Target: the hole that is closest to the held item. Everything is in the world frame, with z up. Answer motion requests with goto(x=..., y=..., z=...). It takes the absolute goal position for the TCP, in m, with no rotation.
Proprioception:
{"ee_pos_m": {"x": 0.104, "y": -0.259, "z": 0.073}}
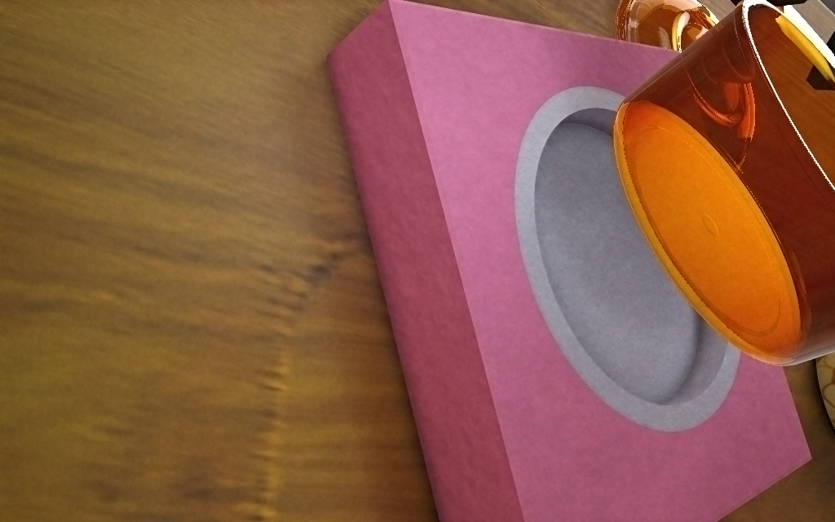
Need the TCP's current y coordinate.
-0.259

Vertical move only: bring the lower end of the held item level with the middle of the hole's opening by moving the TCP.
goto(x=0.104, y=-0.259, z=0.056)
